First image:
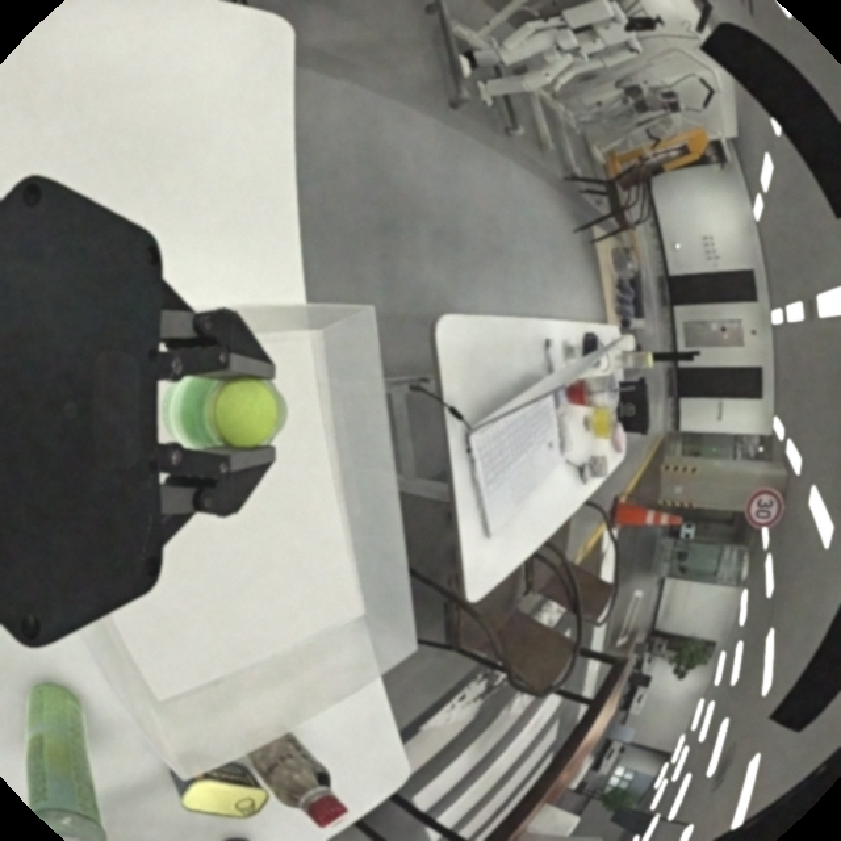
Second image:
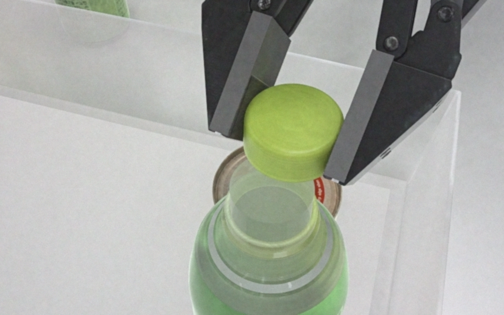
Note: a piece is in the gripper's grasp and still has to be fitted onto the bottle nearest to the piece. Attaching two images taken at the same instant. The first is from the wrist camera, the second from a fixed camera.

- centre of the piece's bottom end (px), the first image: (238, 413)
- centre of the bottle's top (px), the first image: (263, 412)
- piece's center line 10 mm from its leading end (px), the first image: (245, 412)
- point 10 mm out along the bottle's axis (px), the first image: (272, 412)
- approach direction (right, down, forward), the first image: [-0.72, -0.03, 0.70]
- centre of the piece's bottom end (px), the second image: (291, 143)
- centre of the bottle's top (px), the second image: (271, 186)
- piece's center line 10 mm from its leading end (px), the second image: (294, 121)
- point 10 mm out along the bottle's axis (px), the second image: (272, 166)
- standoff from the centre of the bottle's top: 4.6 mm
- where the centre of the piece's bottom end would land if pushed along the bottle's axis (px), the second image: (290, 152)
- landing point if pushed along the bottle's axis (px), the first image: (235, 413)

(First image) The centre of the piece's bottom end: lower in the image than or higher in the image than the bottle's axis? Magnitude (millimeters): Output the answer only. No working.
lower, 0.5 mm

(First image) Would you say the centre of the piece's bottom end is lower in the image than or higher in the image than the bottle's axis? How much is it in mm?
lower, 0.5 mm

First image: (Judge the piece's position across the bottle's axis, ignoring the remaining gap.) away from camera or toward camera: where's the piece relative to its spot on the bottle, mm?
toward camera, 14.5 mm

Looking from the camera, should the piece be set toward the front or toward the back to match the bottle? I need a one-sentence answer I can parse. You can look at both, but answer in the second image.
It should be set toward the front.

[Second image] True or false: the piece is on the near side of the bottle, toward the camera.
False
